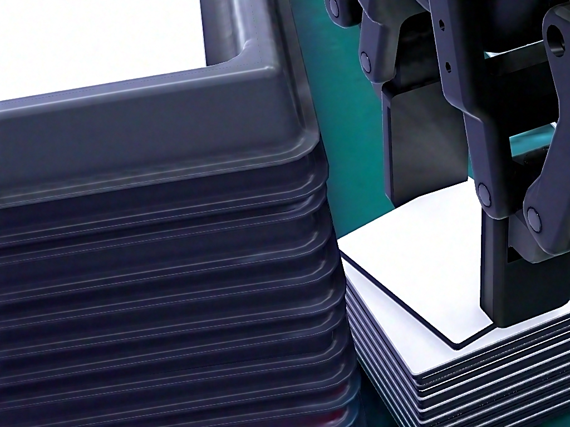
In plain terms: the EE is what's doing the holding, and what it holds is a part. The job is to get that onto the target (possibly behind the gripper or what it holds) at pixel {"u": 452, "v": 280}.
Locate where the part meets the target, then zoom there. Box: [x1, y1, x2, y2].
[220, 40, 570, 390]
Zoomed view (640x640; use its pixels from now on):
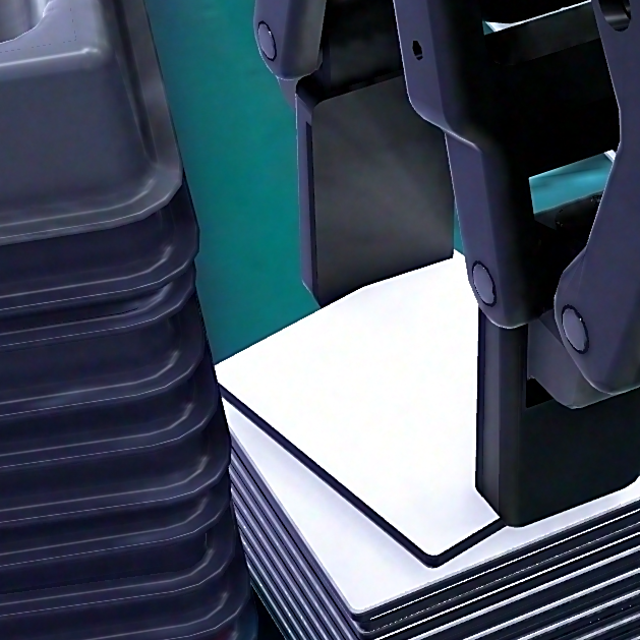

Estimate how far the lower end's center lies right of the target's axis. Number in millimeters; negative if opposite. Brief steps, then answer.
Lower end at (438, 401), target at (425, 440)
Gap along the axis ≈ 4.3 mm
Pushed straight on, it lands at (440, 423)
Its miss has a component of 16.9 px right
Scale that way ≈ 7.3 px/mm
Offset = 16.9 / 7.3 = 2.3 mm
Final answer: +2.3

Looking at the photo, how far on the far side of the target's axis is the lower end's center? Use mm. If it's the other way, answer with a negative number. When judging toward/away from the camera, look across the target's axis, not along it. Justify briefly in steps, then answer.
Lower end at (438, 401), target at (425, 440)
Gap along the axis ≈ 4.3 mm
Pushed straight on, it lands at (440, 423)
Its miss has a component of 16.2 px away from the camera
Scale that way ≈ 4.99 px/mm
Offset = 16.2 / 4.99 = 3.2 mm
Final answer: +3.2

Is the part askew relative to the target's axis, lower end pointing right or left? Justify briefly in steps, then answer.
Lower end at (438, 401)
10 mm back along its center line: (440, 345)
If it were straight, that would be at (434, 346)
The difference has a component of 6.3 px right
At about 7.49 px/mm, that's 6.3 / 7.49 = 0.8 mm
Its tail end leans asin(0.8 / 10) = 5° that way, so its lower end points left
Final answer: left

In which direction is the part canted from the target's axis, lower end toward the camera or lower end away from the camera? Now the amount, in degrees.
1° toward

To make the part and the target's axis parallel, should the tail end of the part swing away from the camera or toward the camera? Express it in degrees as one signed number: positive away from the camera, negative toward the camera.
-1

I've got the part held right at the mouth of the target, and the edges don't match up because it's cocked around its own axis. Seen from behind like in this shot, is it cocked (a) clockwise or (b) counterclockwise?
b

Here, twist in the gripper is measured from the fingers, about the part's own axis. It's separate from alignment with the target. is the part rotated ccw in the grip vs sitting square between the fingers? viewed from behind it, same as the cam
yes

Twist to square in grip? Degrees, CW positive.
+13°
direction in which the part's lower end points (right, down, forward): [0.06, 0.77, 0.63]
